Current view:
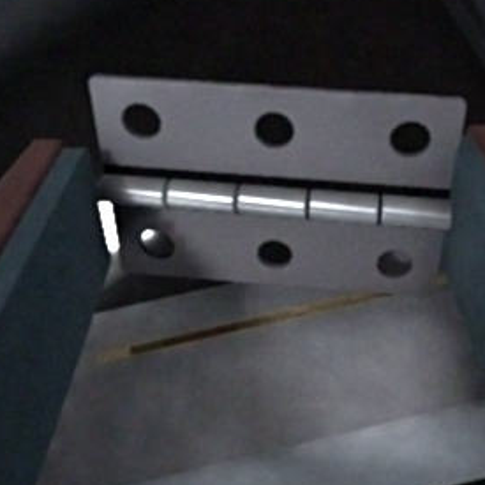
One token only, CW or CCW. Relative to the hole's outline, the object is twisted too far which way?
CW
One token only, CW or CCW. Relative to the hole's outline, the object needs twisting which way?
CCW
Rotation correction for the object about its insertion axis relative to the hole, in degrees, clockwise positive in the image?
-13.9
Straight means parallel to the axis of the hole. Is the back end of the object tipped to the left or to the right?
right
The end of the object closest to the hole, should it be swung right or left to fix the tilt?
It should be swung right.
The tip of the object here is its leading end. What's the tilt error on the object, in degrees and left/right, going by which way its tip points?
10.8° left
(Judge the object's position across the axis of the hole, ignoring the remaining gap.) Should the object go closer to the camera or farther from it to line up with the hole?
Closer
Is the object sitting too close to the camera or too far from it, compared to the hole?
Too far
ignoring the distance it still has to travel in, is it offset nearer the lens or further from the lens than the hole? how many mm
further from the lens, 0.7 mm
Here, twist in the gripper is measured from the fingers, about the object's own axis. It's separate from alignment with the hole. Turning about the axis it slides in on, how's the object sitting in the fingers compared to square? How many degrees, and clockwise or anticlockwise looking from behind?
8.9 degrees clockwise
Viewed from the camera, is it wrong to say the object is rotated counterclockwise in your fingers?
Yes
